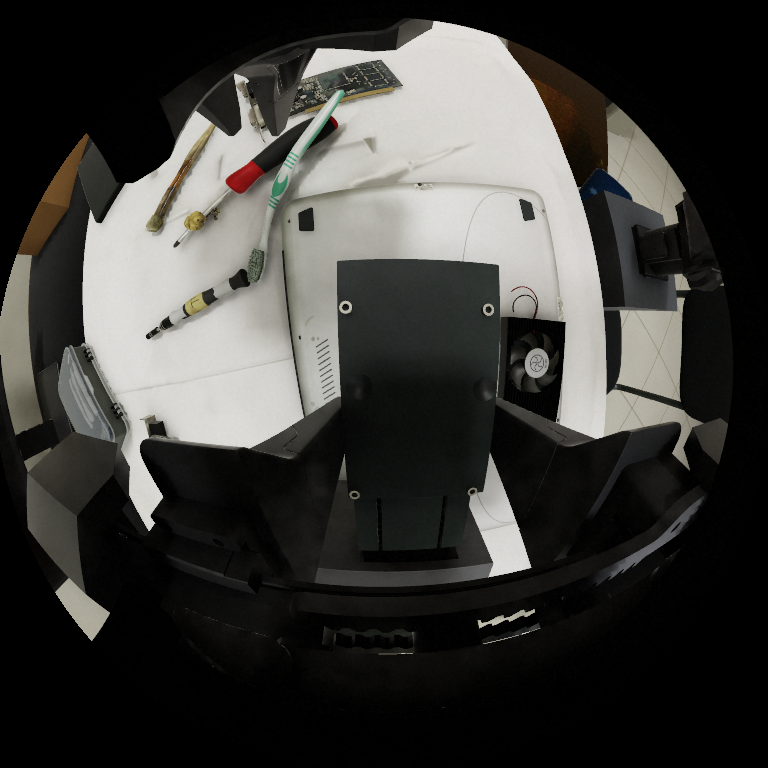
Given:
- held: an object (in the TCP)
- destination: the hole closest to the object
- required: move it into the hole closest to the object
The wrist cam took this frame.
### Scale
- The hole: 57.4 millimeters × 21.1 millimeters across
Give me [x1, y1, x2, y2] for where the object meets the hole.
[200, 190, 660, 650]
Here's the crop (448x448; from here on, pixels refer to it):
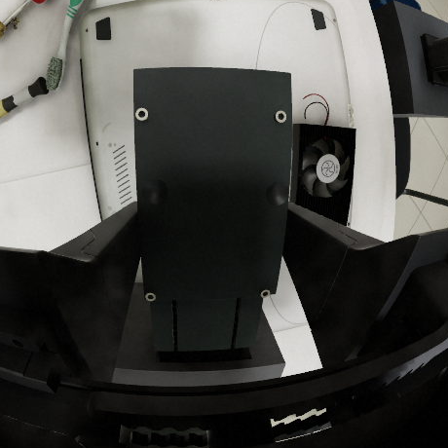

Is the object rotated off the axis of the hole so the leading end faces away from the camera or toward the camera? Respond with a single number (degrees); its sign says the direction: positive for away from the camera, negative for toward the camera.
1

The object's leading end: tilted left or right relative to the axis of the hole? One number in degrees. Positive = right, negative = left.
1

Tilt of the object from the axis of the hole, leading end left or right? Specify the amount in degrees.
1° right

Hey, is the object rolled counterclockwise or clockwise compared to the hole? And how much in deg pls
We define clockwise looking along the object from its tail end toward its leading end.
0°
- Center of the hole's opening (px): [203, 350]
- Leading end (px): [203, 338]
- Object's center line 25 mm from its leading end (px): [205, 306]
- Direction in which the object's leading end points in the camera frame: [0.01, 0.98, 0.22]
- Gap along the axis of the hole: 12 mm
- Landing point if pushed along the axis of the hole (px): [202, 351]
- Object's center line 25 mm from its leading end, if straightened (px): [206, 306]
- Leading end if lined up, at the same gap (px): [204, 336]
